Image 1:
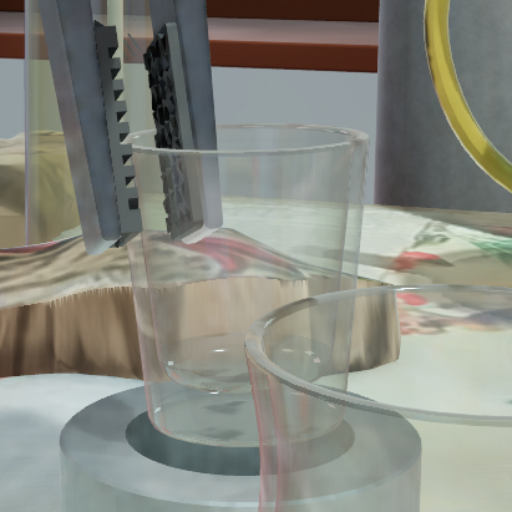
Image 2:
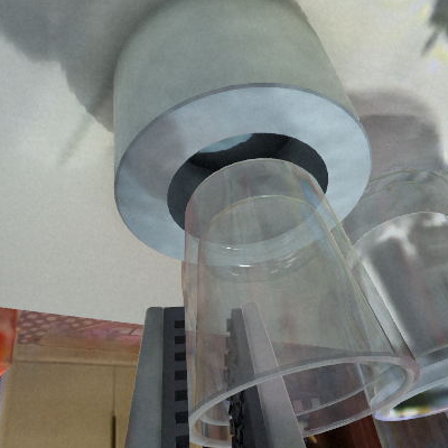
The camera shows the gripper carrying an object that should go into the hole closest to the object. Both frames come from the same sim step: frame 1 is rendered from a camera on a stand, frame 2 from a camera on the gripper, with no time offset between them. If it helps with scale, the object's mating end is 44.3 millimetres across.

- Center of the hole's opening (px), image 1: [239, 432]
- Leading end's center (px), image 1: [246, 419]
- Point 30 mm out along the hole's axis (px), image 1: [241, 284]
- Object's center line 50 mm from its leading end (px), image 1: [241, 166]
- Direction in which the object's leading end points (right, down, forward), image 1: [0.02, 0.99, 0.15]
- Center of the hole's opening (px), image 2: [250, 197]
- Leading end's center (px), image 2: [254, 209]
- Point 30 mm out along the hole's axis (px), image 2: [272, 289]
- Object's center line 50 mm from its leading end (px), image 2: [297, 382]
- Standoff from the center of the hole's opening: 3.1 mm
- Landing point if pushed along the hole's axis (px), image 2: [252, 201]
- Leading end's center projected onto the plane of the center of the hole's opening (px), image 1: [246, 435]
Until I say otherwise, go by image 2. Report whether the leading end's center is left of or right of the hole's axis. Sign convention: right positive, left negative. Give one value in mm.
0.3
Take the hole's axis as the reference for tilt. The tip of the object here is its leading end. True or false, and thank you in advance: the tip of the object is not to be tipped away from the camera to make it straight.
True
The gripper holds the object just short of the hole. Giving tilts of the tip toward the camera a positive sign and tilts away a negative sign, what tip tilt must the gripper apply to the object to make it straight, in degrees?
+3.1°
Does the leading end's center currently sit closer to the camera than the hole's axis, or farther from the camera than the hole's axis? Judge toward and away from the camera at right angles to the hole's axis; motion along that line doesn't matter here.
Farther
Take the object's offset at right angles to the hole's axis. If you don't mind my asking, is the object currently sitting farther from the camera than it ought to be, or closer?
farther
